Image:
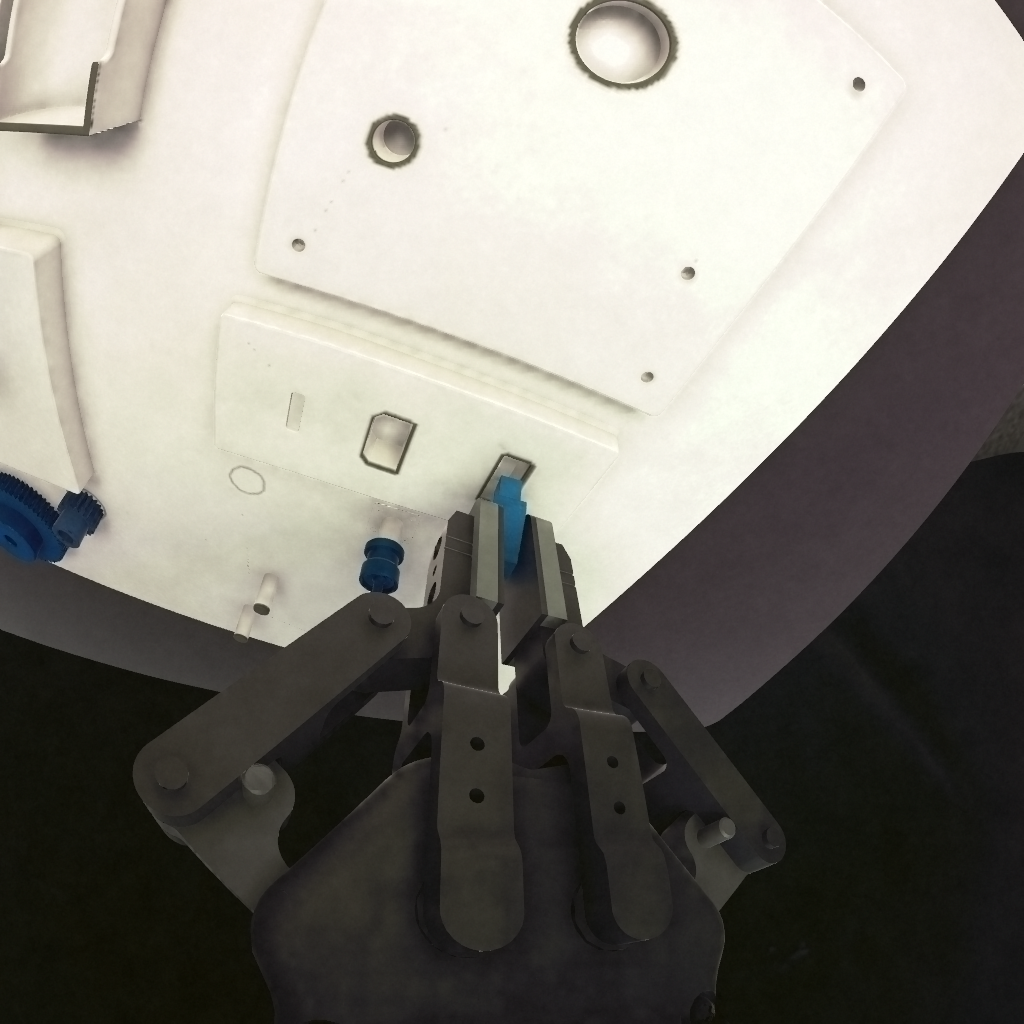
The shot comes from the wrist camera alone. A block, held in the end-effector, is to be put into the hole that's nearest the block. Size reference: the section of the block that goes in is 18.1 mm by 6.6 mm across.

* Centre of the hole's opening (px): (504, 483)
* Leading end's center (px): (503, 496)
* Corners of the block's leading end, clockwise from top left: (501, 474), (522, 480), (505, 516), (485, 511)
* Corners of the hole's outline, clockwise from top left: (504, 455), (531, 465), (503, 507), (478, 499)
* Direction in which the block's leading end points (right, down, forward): [0.07, -0.77, 0.63]
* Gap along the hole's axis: 3.5 mm
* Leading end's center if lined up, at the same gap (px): (503, 491)
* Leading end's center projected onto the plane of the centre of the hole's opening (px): (503, 488)
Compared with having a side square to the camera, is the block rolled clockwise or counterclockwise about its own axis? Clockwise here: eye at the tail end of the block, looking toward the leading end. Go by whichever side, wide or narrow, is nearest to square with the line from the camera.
Clockwise
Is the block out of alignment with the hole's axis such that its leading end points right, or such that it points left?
Right
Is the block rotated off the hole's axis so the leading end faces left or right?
Right
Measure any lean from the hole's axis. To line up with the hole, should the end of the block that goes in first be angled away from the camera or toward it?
away
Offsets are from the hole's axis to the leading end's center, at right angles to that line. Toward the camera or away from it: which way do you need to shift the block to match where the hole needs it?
Toward
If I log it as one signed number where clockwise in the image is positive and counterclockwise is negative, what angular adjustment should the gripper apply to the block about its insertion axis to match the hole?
7°
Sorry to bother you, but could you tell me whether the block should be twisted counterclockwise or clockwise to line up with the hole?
Clockwise
